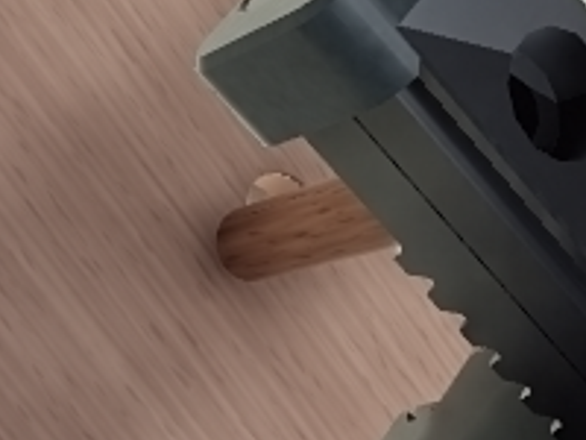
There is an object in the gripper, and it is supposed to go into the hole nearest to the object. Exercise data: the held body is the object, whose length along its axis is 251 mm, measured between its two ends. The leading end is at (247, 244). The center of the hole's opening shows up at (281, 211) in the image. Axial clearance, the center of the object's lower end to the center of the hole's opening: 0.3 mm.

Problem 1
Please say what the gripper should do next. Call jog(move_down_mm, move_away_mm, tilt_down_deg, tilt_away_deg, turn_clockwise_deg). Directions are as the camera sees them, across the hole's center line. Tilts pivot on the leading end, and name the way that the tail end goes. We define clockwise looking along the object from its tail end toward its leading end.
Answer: jog(-3.5, 8.2, 0, 1, 0)

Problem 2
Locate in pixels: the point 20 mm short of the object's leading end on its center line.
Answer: (315, 225)

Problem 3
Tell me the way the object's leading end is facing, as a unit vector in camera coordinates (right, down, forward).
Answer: [-0.60, 0.15, 0.79]

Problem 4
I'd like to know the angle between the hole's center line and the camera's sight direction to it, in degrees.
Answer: 34 deg

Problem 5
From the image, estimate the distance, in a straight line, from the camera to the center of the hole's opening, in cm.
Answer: 25.2 cm

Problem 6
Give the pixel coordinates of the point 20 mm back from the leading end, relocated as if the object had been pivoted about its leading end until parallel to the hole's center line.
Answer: (317, 224)

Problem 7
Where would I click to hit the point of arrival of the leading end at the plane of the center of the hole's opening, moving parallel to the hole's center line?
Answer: (246, 244)

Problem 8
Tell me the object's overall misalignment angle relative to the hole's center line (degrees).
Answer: 1 deg
